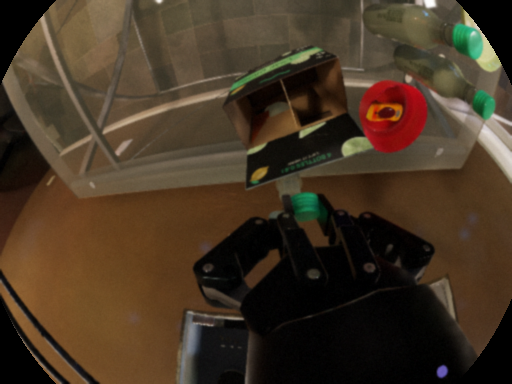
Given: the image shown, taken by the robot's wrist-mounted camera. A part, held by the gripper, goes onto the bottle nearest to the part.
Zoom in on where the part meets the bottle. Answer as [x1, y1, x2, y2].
[240, 170, 340, 270]
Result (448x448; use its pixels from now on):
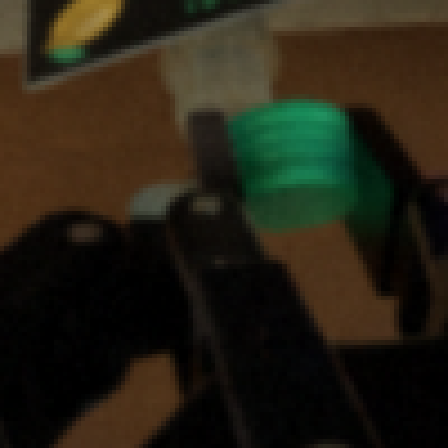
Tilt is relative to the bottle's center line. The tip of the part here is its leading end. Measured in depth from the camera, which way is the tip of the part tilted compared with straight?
Toward the camera
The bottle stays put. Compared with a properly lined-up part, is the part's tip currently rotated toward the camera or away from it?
The tip is rotated 12° toward the camera.
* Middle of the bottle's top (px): x=227, y=123
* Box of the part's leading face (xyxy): [218, 97, 349, 157]
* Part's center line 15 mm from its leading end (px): x=293, y=201
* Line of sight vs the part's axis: 64°
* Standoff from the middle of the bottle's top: 4.1 mm
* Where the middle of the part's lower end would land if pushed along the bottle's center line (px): x=281, y=113
